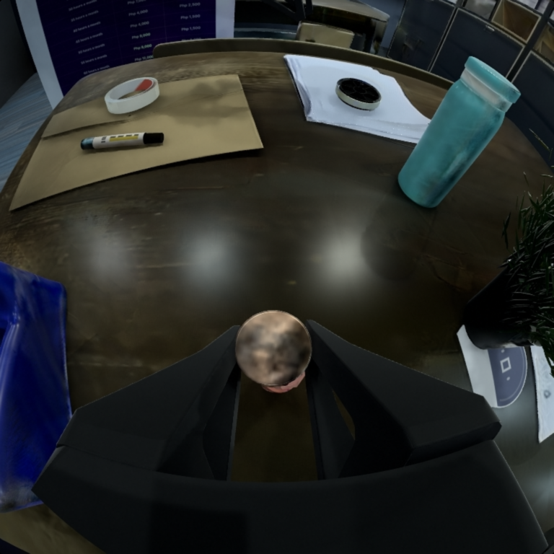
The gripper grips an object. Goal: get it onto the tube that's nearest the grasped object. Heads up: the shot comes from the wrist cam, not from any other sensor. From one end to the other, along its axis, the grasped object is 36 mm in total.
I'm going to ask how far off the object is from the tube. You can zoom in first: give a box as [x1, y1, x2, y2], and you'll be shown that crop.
[200, 290, 320, 410]
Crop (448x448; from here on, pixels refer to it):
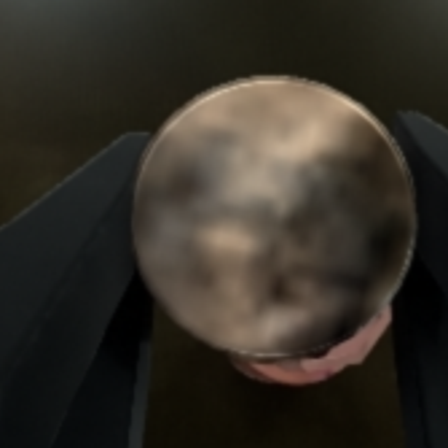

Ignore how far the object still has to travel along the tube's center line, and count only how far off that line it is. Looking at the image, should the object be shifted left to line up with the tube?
No

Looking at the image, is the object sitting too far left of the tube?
Yes

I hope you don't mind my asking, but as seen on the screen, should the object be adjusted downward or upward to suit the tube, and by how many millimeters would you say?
Downward, 4 mm

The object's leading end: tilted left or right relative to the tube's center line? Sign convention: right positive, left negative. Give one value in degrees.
+5

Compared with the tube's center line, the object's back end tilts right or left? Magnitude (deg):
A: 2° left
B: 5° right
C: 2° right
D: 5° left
D
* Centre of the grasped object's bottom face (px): (271, 260)
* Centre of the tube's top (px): (324, 302)
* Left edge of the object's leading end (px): (165, 258)
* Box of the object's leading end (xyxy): [166, 157, 376, 364]
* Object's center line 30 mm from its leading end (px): (272, 223)

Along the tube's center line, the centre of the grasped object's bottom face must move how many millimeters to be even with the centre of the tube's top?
Unclear when looking along the axis: about 16 to 32 mm. A side view would settle it.
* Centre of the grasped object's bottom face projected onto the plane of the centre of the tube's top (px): (255, 278)
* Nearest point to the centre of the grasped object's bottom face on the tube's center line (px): (352, 288)
